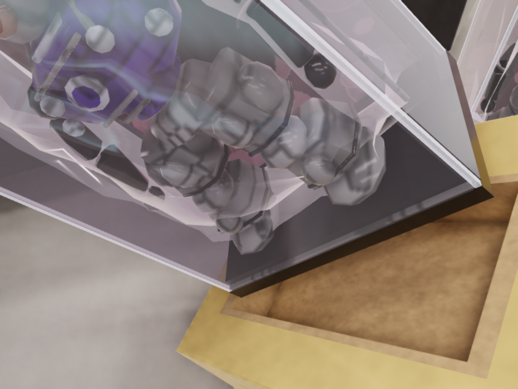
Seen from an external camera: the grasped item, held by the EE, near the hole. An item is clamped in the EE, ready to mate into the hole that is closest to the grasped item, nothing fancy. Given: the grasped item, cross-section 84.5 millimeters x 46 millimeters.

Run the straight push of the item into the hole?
No. Swing the item's tail end 10° right and 6° away from the camera, pivoting on its leading end. Turn it 22° clockwise, as seen from its tail end. Move the item 11.4 mm left and 11.7 mm towards the camera. Then guide it straight in.

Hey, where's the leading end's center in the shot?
(336, 191)

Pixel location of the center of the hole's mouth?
(347, 257)

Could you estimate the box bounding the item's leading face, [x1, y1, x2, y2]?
[241, 60, 494, 297]

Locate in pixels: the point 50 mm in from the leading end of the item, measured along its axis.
(207, 105)

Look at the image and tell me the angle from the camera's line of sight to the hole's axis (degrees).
50°

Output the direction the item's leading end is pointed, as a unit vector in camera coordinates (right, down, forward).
[0.76, 0.41, 0.50]

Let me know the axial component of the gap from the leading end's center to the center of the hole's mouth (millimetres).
11.6 mm

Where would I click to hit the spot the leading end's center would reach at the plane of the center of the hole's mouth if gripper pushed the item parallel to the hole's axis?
(357, 214)

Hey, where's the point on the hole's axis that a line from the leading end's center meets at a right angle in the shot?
(324, 235)

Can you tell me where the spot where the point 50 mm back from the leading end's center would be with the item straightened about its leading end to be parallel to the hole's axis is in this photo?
(224, 74)
